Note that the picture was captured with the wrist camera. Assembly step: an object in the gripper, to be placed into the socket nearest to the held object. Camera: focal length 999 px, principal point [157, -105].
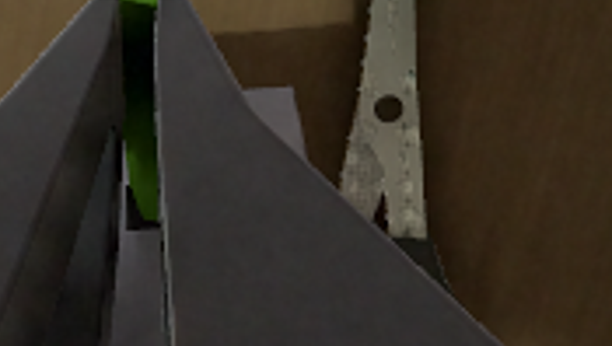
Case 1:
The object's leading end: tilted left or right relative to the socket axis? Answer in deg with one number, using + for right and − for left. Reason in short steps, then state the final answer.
Leading end at [152, 214]
30 mm back along its center line: [136, 40]
If it were straight, that would be at [133, 38]
The difference has a component of 2.5 px right
At about 8.76 px/mm, that's 2.5 / 8.76 = 0.3 mm
Its tail end leans asin(0.3 / 30) = 1° that way, so its leading end points left
Final answer: -1

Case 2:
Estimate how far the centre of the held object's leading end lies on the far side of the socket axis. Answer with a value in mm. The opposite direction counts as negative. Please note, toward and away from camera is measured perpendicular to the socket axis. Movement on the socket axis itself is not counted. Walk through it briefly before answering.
Leading end at [152, 214], socket at [168, 204]
Gap along the axis ≈ 2.1 mm
Pushed straight in, it lands at [153, 225]
Its miss has a component of 18.8 px towards the camera
Scale that way ≈ 6.04 px/mm
Offset = 18.8 / 6.04 = 3.1 mm
Final answer: -3.1

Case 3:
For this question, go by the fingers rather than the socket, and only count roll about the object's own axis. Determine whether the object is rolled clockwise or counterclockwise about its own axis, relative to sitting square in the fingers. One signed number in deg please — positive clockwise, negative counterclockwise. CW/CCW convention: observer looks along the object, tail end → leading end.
7

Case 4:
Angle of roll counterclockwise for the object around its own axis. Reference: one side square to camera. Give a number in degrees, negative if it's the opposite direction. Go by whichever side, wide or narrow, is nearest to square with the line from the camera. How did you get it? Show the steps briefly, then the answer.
Across its leading end, its midline runs from [142, 213] to [162, 215]
Square to the camera, that would run from [142, 215] to [162, 213]
So it's rolled about 13° clockwise
Final answer: -13
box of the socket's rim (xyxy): [125, 179, 213, 231]
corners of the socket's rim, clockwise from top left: [125, 184], [209, 179], [213, 225], [125, 231]
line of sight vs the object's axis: 39°
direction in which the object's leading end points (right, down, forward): [0.06, 0.84, 0.55]
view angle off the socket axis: 41°
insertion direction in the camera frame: [0.07, 0.84, 0.53]
